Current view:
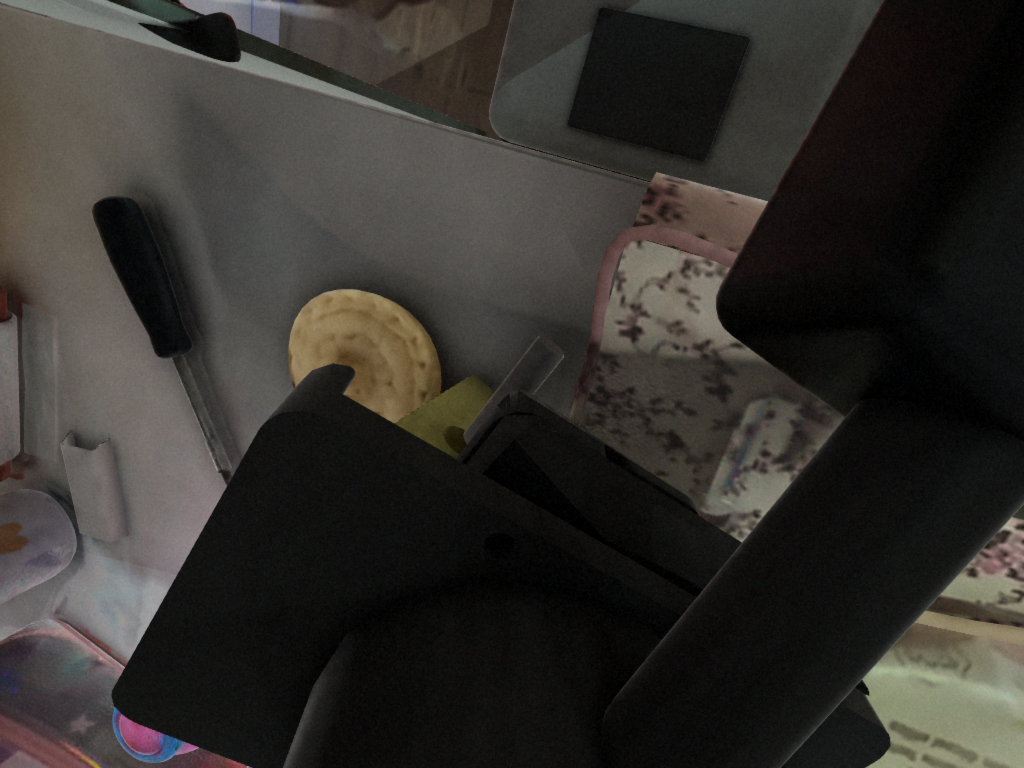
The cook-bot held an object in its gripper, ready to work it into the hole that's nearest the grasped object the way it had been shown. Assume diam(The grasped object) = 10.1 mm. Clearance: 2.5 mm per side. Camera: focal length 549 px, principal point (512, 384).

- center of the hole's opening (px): (461, 441)
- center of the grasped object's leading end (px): (473, 444)
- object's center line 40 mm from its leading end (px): (542, 357)
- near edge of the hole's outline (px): (454, 450)
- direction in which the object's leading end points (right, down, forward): [-0.57, 0.72, 0.40]
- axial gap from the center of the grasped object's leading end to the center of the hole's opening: 0.007 m
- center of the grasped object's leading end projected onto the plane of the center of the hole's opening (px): (462, 458)
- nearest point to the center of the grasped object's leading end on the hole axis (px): (472, 427)

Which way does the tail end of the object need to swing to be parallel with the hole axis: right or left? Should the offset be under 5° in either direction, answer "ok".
ok

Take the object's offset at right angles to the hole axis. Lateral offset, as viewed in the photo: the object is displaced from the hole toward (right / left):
Right

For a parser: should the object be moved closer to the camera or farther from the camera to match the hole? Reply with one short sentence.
It should be moved farther from the camera.

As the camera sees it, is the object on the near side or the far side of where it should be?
the near side
